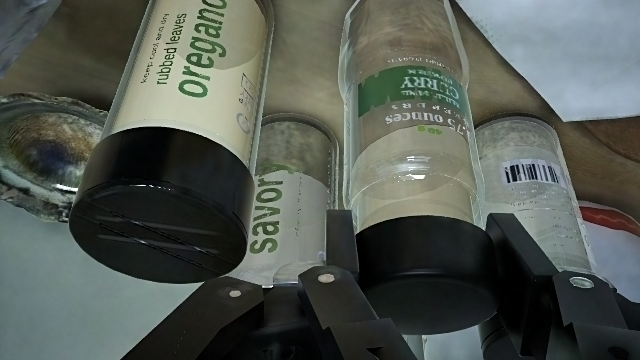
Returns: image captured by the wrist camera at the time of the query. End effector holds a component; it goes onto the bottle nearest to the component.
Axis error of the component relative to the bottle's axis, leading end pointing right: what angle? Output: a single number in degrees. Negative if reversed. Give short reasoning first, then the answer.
Leading end at [418, 252]
10 mm back along its center line: [420, 285]
If it were straight, that would be at [420, 284]
The difference has a component of 0.4 px left
At about 3.78 px/mm, that's 0.4 / 3.78 = 0.1 mm
Its rear end leans asin(0.1 / 10) = 1° that way, so its leading end points right
=> +1
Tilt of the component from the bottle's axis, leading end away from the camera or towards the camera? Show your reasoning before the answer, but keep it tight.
If it were straight, the component would be seen about 58° from end-on
It's seen about 62° from end-on
Its rear end leans 62 - 58 = 4° away from the camera, so its leading end points towards the camera
=> towards
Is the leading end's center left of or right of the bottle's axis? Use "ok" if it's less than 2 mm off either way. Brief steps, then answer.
Leading end at [418, 252], bottle at [416, 239]
Gap along the axis ≈ 4.3 mm
Pushed straight on, it lands at [417, 239]
Its miss has a component of 0.6 px right
Scale that way ≈ 3.59 px/mm
Offset = 0.6 / 3.59 = 0.2 mm
=> ok
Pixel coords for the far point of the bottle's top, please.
[419, 273]
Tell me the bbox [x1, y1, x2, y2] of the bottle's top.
[350, 198, 484, 273]
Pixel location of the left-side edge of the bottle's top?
[350, 243]
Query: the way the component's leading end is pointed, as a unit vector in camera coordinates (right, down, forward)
[0.03, -0.82, 0.57]
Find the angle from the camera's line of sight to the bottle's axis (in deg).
56
